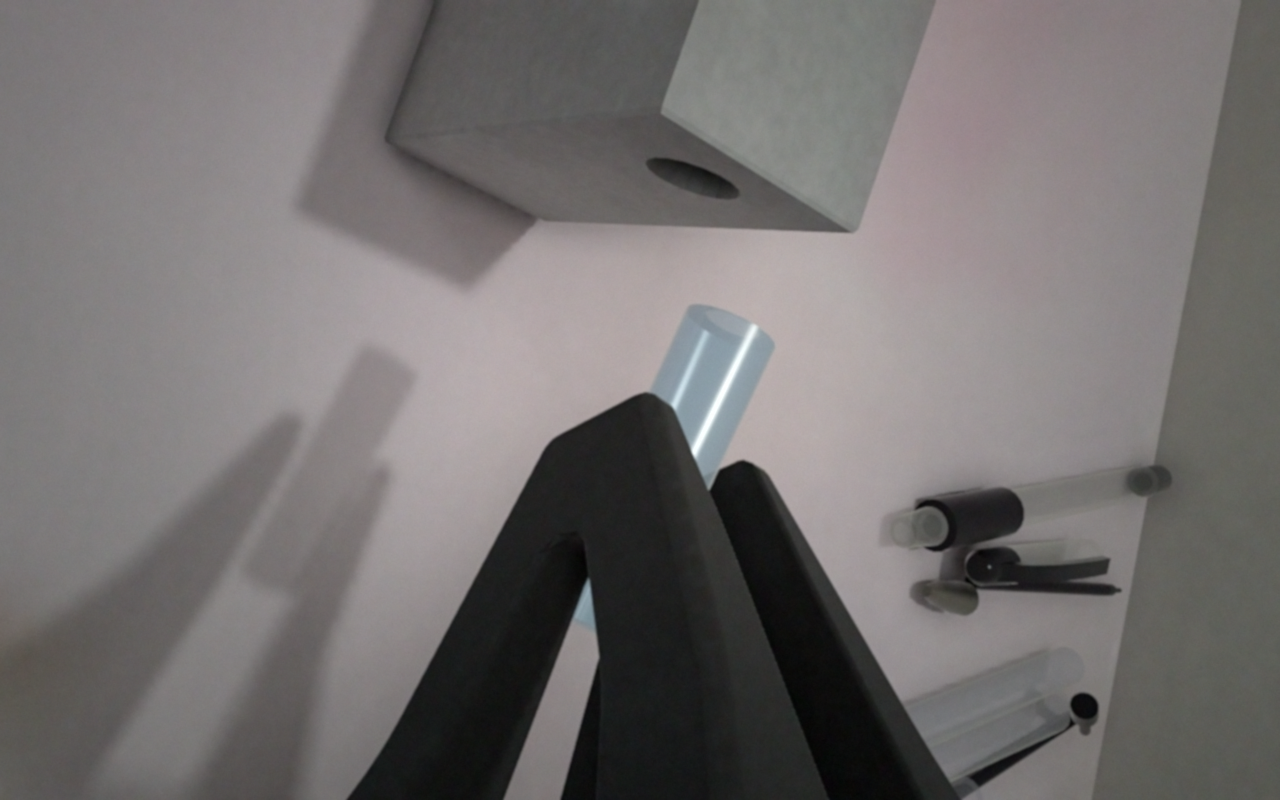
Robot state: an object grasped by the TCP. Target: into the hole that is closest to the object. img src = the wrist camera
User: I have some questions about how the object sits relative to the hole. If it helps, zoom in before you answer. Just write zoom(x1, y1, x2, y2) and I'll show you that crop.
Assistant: zoom(490, 10, 990, 510)
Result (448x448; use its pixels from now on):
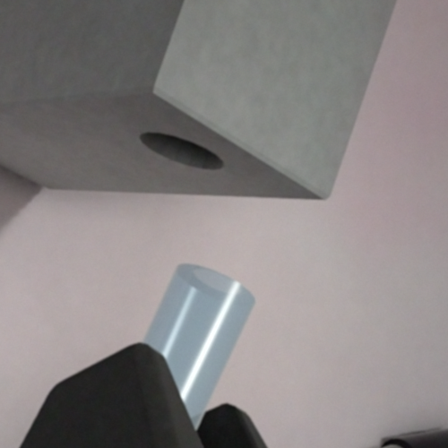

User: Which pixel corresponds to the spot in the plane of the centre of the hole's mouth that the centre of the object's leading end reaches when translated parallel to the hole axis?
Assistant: (255, 170)

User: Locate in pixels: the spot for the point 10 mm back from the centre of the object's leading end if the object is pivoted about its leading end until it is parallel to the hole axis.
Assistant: (188, 363)

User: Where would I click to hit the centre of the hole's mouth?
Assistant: (181, 151)

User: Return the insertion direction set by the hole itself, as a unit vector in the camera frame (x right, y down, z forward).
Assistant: [0.33, -0.94, 0.06]

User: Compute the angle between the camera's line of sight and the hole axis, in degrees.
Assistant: 75

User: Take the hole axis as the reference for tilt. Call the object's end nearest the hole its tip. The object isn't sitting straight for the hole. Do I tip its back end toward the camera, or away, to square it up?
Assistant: Away

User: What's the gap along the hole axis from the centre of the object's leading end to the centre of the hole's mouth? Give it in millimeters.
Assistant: 14 mm

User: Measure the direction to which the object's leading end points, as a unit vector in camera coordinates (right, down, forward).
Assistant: [0.42, -0.89, 0.20]

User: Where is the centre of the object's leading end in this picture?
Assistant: (217, 281)

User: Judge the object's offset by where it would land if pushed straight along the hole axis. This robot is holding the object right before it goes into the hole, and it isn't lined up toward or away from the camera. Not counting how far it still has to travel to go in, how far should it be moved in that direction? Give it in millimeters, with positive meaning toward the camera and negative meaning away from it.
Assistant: -3 mm

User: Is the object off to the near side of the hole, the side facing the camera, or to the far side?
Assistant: near

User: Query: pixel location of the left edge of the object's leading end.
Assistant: (177, 263)

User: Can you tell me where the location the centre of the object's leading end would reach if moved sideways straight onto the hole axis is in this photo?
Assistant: (143, 259)

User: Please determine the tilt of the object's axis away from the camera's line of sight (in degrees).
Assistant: 73
